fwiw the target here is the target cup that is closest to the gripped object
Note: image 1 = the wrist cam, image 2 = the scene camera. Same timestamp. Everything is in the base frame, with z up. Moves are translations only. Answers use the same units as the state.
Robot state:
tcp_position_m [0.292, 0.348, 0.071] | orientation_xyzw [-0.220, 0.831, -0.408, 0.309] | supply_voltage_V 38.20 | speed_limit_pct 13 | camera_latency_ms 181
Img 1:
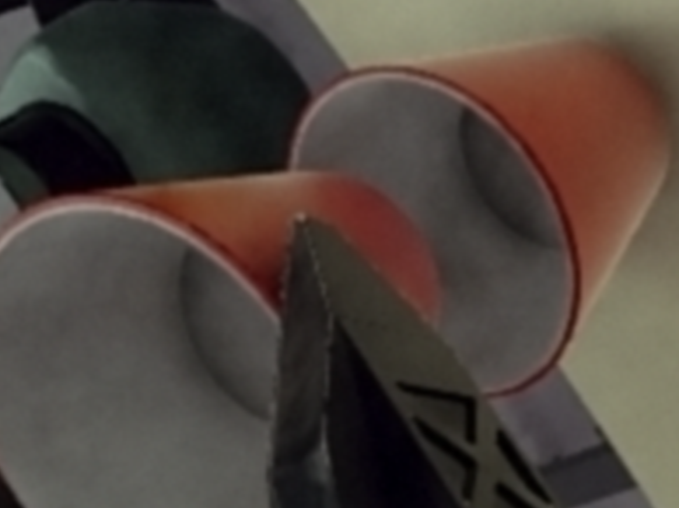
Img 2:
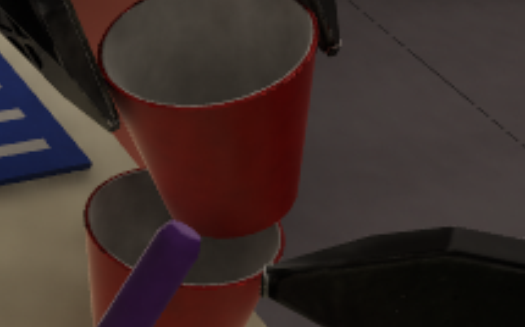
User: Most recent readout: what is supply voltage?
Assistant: 38.20 V

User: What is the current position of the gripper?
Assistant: [0.292, 0.348, 0.071]

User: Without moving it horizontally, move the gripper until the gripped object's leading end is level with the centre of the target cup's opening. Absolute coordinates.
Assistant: [0.292, 0.348, 0.061]
